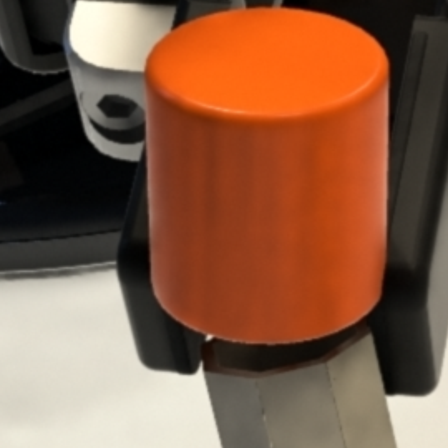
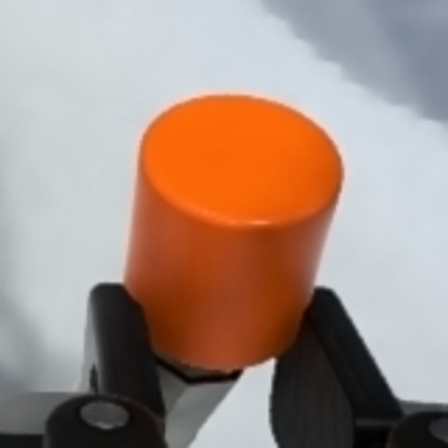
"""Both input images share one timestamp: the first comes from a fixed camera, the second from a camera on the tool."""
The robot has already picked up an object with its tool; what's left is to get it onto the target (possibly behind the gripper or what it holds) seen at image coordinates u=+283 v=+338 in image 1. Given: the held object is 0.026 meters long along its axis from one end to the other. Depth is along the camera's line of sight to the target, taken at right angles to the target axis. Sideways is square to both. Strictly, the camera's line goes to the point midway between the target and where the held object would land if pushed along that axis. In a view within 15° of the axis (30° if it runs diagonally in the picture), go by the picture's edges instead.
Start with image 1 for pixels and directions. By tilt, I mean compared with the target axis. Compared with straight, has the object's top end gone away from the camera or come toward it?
Toward
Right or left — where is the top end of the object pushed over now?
It is pushed over to the right.
